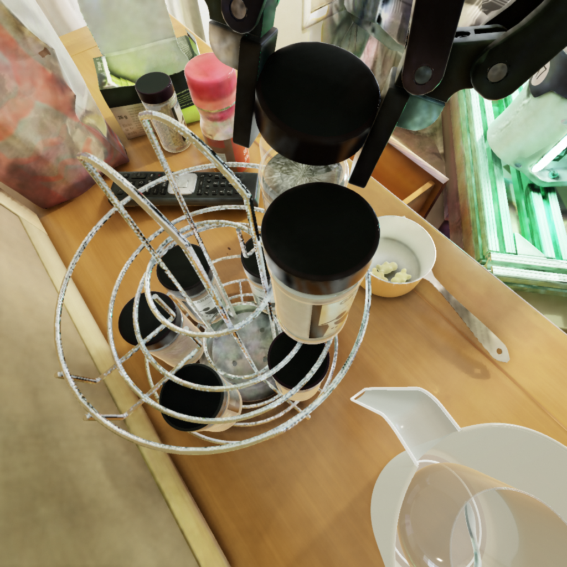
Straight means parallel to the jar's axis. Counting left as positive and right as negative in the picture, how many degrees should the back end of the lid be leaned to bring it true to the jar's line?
8°

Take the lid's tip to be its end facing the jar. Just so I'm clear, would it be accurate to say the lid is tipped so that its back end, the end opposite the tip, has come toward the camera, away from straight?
Yes

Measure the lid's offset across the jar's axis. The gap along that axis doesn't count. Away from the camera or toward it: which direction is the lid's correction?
Away from the camera.

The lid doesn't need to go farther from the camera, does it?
Yes, it does.

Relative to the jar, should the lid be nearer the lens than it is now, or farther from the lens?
Farther

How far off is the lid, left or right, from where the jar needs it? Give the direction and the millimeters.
3.2 mm right
